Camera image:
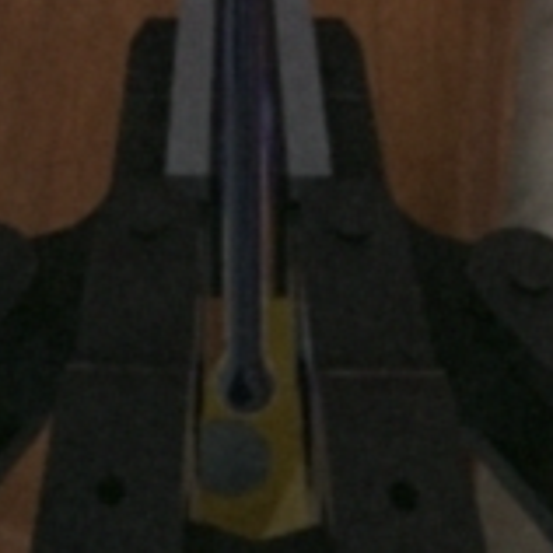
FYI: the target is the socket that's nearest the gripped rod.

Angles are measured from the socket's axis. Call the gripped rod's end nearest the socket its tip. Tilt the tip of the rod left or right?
Left
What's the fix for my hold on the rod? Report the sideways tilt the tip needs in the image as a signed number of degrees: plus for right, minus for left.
-2°
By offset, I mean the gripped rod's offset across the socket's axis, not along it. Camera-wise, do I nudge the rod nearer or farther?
farther
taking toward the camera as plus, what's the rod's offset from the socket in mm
+14 mm
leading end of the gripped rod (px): [245, 403]
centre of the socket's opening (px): [227, 456]
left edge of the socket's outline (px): [187, 452]
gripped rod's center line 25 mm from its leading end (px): [244, 269]
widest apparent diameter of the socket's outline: 82 px
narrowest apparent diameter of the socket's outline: 72 px
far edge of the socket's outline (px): [229, 421]
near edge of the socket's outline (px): [226, 494]
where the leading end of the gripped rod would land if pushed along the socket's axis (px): [241, 529]
